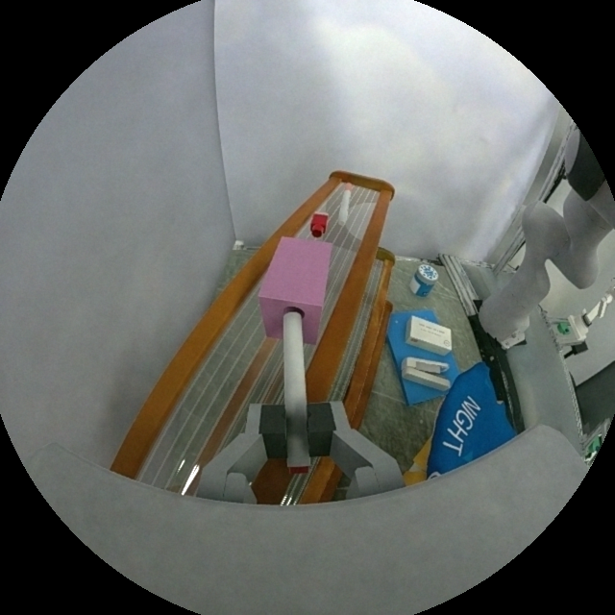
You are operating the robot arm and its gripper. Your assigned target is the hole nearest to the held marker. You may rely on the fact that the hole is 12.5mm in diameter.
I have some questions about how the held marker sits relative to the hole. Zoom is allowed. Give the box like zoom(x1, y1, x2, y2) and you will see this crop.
zoom(230, 270, 330, 370)
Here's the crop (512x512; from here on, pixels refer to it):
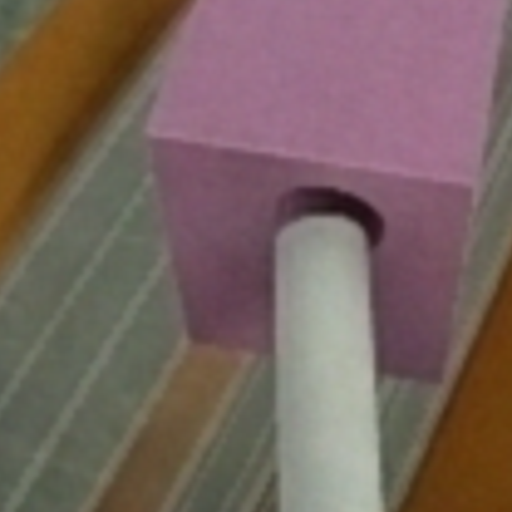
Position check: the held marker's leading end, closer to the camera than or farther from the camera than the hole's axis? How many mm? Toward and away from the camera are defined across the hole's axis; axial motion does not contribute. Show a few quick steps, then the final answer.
Leading end at (321, 243), hole at (329, 221)
Gap along the axis ≈ 2.9 mm
Pushed straight in, it lands at (326, 221)
Its miss has a component of 0.7 px farther from the camera
Scale that way ≈ 5.2 px/mm
Offset = 0.7 / 5.2 = 0.1 mm
Answer: farther, 0.1 mm
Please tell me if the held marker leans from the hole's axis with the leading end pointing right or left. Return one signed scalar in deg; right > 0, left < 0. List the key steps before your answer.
Leading end at (321, 243)
20 mm back along its center line: (326, 408)
If it were straight, that would be at (281, 408)
The difference has a component of 44.1 px right
At about 10.22 px/mm, that's 44.1 / 10.22 = 4.3 mm
Its back end leans asin(4.3 / 20) = 12° that way, so its leading end points left
Answer: -12
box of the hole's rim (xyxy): [272, 185, 385, 254]
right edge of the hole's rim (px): (385, 235)
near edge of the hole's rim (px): (337, 188)
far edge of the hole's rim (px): (321, 252)
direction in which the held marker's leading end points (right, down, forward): [-0.06, -0.78, 0.62]
